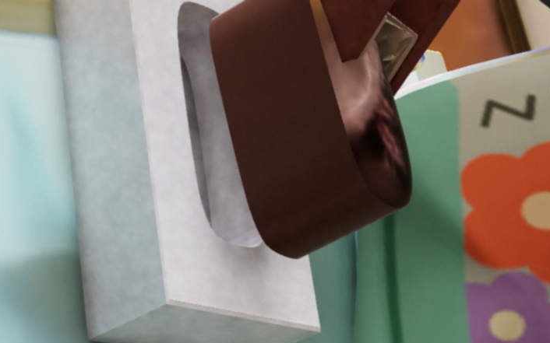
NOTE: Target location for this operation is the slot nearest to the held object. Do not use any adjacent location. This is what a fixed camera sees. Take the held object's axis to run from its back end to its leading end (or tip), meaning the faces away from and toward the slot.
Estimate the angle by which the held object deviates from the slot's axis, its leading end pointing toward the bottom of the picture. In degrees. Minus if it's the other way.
0
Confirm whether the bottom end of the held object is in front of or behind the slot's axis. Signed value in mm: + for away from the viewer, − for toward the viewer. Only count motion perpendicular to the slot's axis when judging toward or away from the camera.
-3.4
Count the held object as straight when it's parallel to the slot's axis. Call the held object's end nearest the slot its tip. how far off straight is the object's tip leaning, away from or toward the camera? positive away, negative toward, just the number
-9°
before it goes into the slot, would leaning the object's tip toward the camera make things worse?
yes
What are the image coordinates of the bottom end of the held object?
(255, 135)
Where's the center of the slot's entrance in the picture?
(220, 121)
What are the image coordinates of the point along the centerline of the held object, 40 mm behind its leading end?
(366, 74)
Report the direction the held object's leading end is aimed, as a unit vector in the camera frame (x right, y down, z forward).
[-0.79, 0.42, 0.45]
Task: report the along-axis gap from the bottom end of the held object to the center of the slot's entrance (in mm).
11.3 mm
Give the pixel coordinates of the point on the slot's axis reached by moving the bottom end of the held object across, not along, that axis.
(247, 106)
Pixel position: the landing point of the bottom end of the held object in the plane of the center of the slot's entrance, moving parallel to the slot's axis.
(228, 150)
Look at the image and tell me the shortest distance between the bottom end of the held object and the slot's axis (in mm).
9.3 mm
